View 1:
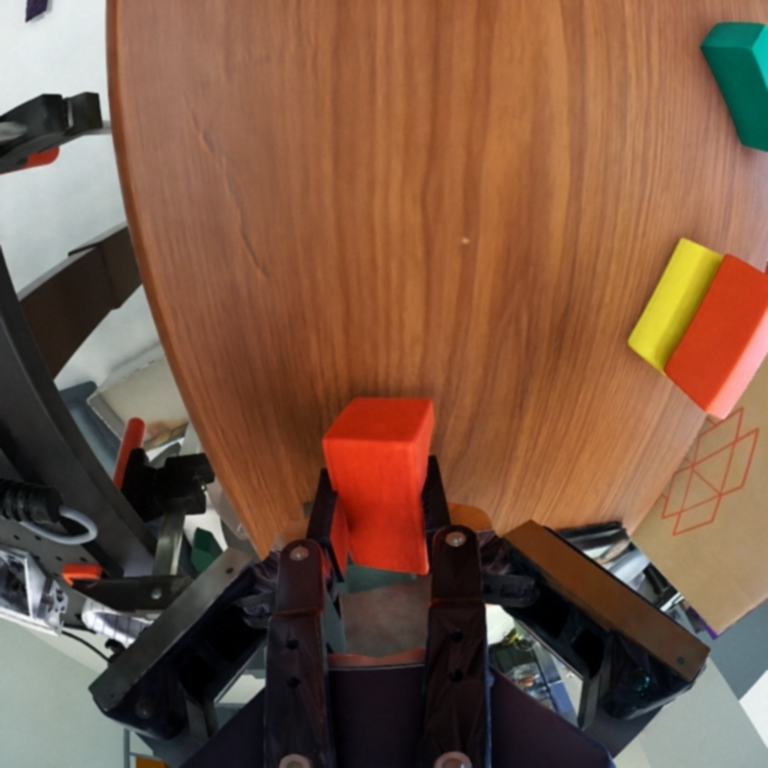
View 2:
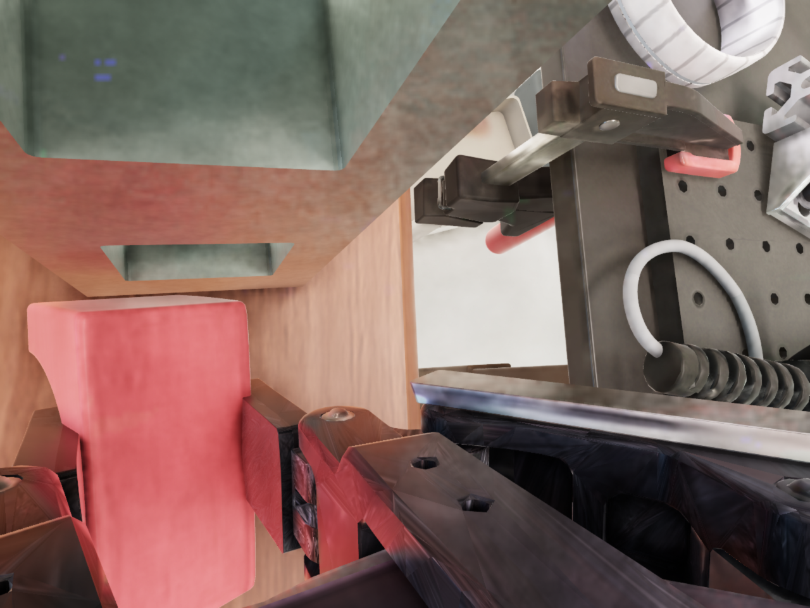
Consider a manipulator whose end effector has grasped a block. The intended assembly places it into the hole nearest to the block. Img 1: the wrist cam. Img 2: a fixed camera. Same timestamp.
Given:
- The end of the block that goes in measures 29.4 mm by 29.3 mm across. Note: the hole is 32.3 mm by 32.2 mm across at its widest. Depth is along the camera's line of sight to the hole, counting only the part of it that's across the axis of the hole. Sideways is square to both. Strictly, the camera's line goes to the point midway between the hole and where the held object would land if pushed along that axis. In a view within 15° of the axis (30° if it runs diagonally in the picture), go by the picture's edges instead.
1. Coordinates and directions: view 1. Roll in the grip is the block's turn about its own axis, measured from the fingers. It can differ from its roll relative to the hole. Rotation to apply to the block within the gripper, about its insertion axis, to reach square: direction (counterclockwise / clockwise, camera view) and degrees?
counterclockwise, 17.3°

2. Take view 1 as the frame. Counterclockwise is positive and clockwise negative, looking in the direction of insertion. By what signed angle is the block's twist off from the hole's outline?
-26.7°

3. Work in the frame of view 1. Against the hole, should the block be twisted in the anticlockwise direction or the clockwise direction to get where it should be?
anticlockwise

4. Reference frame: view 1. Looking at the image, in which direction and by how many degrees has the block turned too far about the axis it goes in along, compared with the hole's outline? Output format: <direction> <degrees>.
clockwise 26.7

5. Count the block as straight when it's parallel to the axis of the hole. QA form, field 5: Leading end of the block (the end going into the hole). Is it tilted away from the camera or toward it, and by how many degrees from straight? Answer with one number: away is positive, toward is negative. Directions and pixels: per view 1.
-12.6°

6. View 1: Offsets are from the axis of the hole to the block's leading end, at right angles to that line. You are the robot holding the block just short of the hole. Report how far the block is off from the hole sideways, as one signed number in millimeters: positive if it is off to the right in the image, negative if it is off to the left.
+12.1 mm

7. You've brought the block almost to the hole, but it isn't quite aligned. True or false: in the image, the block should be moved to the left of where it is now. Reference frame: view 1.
True
